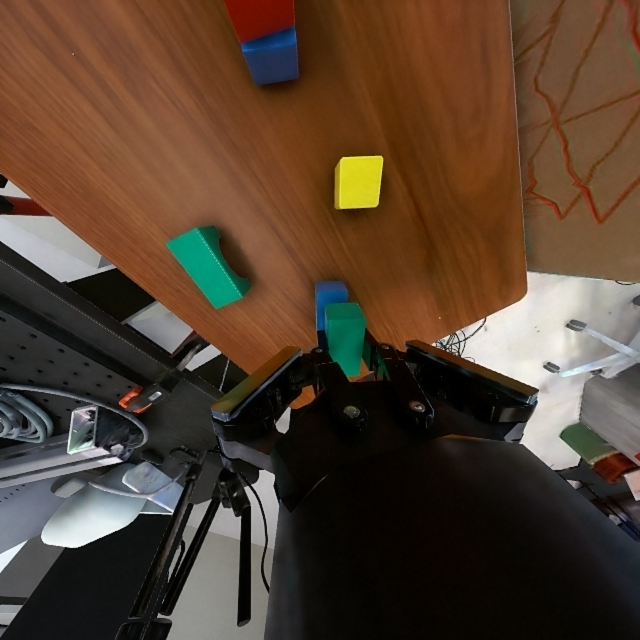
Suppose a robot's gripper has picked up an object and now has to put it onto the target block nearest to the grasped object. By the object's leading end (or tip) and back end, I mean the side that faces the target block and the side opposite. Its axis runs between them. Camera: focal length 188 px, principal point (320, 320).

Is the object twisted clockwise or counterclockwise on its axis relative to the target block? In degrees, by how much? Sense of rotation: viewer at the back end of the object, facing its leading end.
0°
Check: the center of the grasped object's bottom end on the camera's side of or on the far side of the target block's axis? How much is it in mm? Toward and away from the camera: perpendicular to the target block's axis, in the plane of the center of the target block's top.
far side, 7.9 mm
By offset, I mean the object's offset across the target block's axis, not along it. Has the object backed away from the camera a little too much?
Yes
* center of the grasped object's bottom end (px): (339, 331)
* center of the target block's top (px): (331, 320)
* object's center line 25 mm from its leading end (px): (344, 348)
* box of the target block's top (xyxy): [315, 290, 348, 346]
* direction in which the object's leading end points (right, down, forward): [-0.05, -0.51, 0.86]
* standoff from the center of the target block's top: 9.7 mm
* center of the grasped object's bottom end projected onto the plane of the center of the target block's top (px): (338, 325)
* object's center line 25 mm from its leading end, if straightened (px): (344, 348)
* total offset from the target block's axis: 9.4 mm
